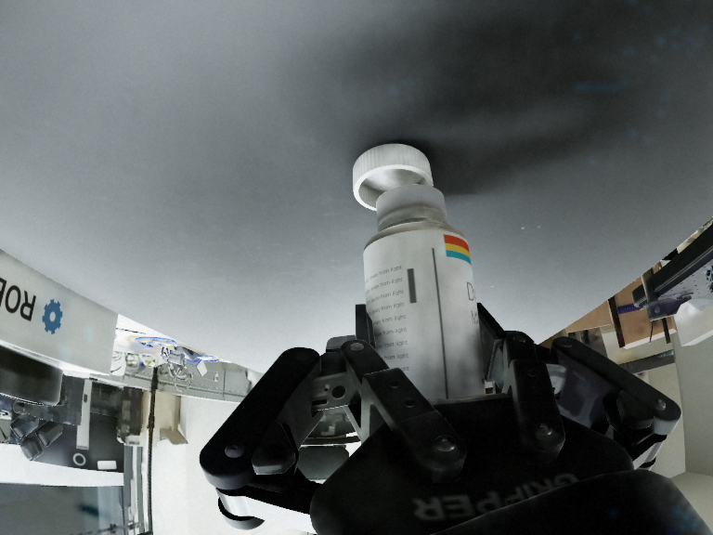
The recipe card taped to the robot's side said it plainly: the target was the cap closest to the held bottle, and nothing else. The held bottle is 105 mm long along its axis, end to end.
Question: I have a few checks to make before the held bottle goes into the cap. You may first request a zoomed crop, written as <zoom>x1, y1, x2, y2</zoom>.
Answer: <zoom>240, 100, 570, 430</zoom>
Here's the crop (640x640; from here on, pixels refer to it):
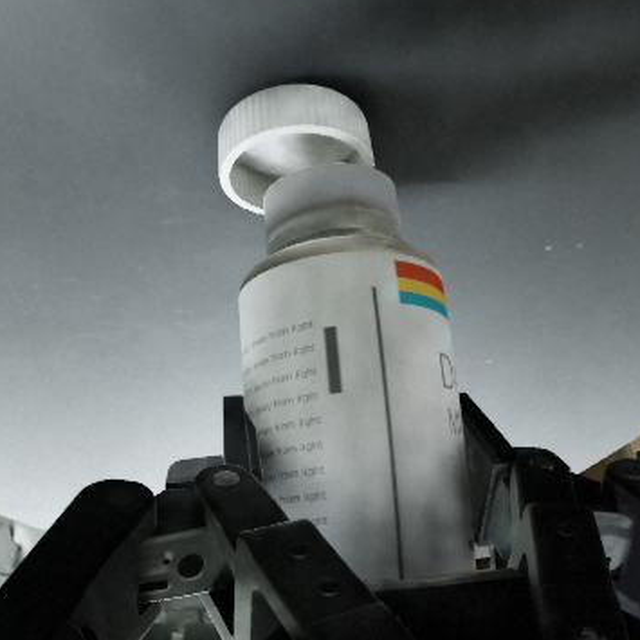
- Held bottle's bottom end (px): (329, 198)
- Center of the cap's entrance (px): (297, 176)
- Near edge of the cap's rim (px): (290, 132)
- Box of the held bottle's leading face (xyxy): [263, 163, 395, 228]
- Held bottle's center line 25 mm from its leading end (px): (339, 287)
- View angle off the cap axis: 54 degrees
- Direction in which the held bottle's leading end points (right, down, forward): [-0.04, -0.94, 0.33]
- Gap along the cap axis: 3.2 mm
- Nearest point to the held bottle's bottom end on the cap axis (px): (298, 186)
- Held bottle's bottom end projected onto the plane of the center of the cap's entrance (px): (328, 188)
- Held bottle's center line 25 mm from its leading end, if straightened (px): (339, 283)

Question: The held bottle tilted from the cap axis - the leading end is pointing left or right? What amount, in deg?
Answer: 0 degrees

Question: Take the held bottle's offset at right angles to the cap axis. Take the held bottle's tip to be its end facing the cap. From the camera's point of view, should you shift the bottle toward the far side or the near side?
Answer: The near side

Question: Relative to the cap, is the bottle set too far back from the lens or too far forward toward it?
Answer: Too far back from the lens, 7.1 mm.

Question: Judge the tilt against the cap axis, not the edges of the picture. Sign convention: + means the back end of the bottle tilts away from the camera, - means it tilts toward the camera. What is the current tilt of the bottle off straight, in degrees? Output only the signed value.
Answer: +5

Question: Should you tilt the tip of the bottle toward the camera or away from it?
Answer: away

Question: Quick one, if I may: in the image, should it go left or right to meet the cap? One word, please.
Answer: left

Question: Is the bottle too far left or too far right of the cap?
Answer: right
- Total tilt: 5 degrees
